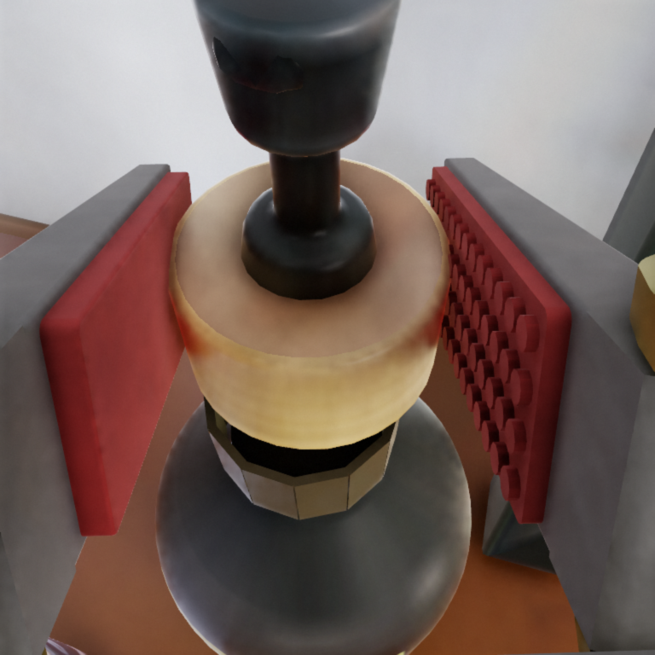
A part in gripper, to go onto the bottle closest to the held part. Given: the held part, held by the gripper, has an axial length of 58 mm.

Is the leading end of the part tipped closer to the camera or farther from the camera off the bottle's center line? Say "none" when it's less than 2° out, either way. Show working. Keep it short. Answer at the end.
If it were straight, the part would be seen about 29° from end-on
It's seen about 35° from end-on
Its tail end leans 35 - 29 = 6° farther from the camera, so its leading end points closer to the camera
So: closer
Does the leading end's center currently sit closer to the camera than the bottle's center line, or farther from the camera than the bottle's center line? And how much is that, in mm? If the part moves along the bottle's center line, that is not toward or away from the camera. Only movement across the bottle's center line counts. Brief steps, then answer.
Leading end at (313, 343), bottle at (302, 387)
Gap along the axis ≈ 4.5 mm
Pushed straight on, it lands at (313, 357)
Its miss has a component of 29.0 px farther from the camera
Scale that way ≈ 5.64 px/mm
Offset = 29.0 / 5.64 = 5.1 mm
So: farther, 5.1 mm
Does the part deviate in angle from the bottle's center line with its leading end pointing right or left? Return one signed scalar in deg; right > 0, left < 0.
0
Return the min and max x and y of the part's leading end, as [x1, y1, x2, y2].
[192, 253, 432, 453]
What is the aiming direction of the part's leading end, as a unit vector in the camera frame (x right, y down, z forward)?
[0.01, 0.59, 0.81]
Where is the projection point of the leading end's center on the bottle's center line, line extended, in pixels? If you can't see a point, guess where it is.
(301, 374)
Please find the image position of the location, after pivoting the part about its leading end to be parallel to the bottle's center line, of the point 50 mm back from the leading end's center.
(299, 83)
